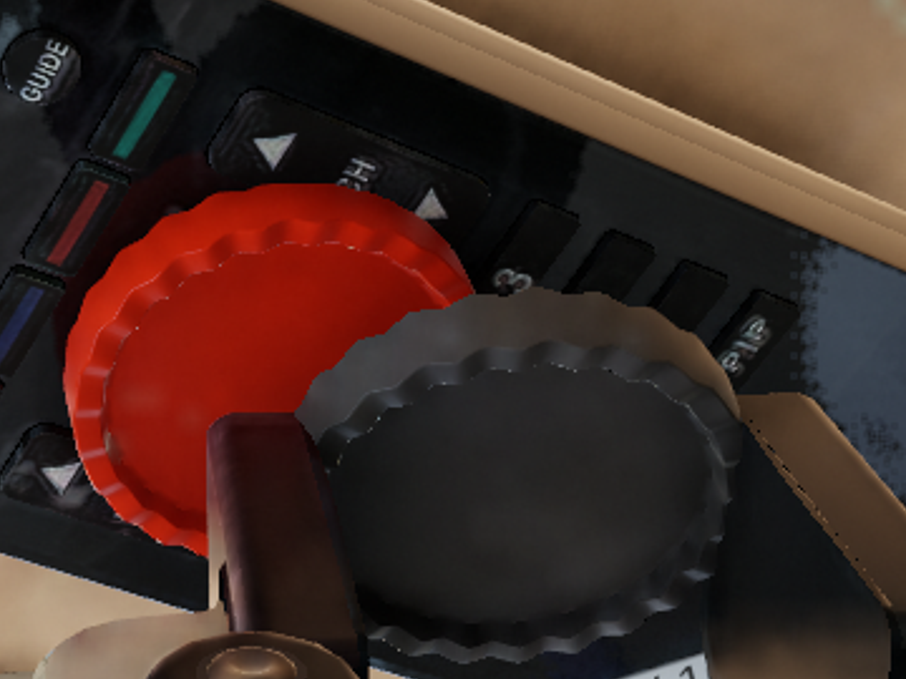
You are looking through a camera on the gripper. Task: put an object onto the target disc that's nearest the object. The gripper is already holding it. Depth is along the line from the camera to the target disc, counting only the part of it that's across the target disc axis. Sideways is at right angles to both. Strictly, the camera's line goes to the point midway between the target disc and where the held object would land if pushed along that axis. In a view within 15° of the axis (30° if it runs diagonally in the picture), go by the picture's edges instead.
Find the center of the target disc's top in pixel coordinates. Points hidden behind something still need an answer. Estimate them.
[287, 402]
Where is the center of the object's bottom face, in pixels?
[504, 451]
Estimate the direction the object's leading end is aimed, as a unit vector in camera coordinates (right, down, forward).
[-0.02, -0.65, 0.76]
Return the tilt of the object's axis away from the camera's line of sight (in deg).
48 degrees
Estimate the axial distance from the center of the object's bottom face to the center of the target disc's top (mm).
12.4 mm
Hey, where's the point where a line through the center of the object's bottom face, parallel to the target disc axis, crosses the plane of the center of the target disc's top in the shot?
[456, 347]
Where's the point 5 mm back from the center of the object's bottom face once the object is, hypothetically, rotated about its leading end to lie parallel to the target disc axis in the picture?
[525, 496]
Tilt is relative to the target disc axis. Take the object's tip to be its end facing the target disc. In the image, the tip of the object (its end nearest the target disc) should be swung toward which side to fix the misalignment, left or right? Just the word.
left
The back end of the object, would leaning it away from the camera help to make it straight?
No
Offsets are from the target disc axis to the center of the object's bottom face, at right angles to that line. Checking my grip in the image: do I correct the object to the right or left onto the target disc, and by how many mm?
Left, 13.5 mm
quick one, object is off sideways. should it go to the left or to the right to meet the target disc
to the left
